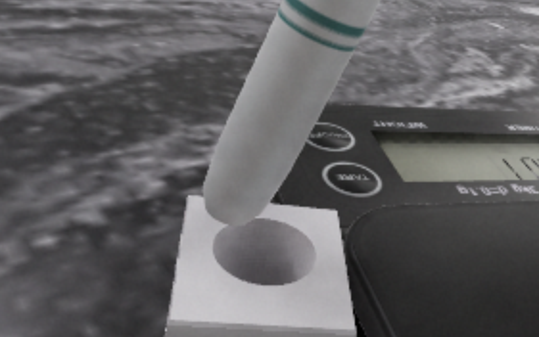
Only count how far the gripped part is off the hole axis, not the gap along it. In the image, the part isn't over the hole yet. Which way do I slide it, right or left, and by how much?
Right, 6.5 mm

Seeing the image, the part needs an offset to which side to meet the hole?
The right

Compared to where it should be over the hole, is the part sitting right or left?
left

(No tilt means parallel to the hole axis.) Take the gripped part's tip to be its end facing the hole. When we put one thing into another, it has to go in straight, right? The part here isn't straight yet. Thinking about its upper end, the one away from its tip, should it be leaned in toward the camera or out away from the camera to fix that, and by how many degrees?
In toward the camera, 5 degrees.

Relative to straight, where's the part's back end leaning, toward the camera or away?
It's leaning away from the camera.

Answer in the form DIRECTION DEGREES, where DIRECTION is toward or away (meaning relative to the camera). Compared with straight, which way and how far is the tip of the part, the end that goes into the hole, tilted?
toward 5

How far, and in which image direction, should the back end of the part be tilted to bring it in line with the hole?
13° to the left
